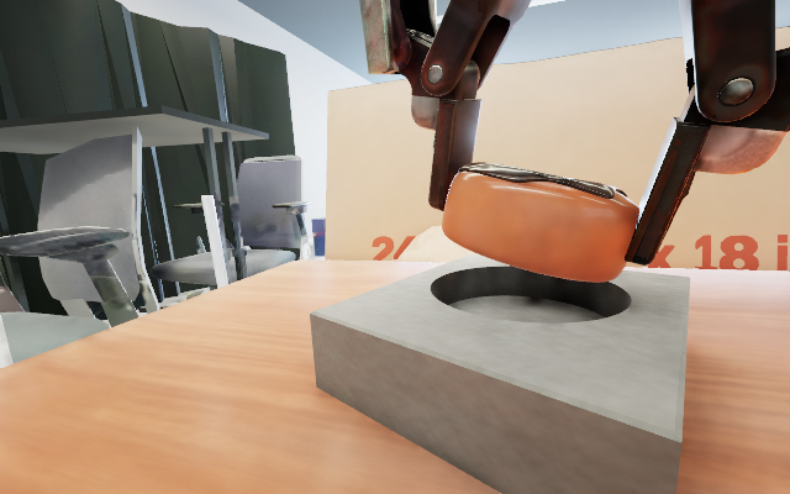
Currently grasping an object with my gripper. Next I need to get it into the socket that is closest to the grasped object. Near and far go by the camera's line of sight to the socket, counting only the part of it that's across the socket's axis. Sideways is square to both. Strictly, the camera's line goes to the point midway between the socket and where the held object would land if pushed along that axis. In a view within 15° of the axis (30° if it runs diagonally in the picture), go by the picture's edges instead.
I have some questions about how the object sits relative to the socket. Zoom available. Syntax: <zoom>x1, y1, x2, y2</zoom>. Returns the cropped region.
<zoom>320, 0, 740, 420</zoom>
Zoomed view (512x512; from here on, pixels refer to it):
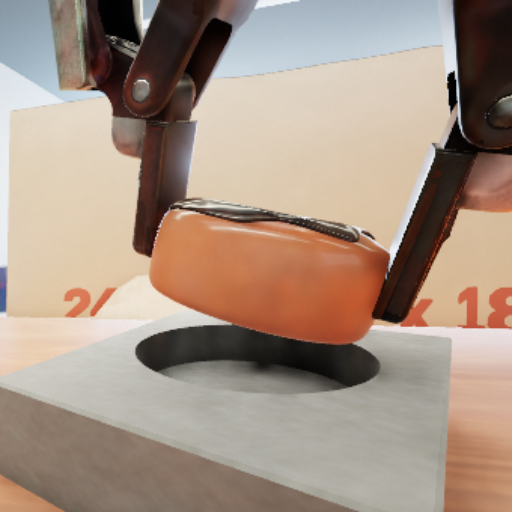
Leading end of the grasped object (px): (247, 306)
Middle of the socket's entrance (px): (245, 350)
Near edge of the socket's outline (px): (244, 392)
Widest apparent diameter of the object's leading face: 220 px
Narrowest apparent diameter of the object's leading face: 38 px
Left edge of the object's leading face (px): (150, 280)
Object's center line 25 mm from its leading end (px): (273, 219)
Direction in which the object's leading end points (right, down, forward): [-0.19, 0.95, 0.25]
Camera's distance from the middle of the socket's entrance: 13.1 cm
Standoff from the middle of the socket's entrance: 13.1 mm
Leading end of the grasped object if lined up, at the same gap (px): (246, 306)
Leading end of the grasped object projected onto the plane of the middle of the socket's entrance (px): (246, 350)
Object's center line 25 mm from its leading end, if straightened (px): (248, 218)

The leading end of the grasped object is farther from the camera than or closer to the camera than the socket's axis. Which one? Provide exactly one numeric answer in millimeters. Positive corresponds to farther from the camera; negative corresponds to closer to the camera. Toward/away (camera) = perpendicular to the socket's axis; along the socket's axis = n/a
0.1

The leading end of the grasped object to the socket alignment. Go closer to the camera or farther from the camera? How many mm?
Closer, 0.1 mm

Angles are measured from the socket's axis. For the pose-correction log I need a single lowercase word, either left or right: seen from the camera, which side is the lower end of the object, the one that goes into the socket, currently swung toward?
left
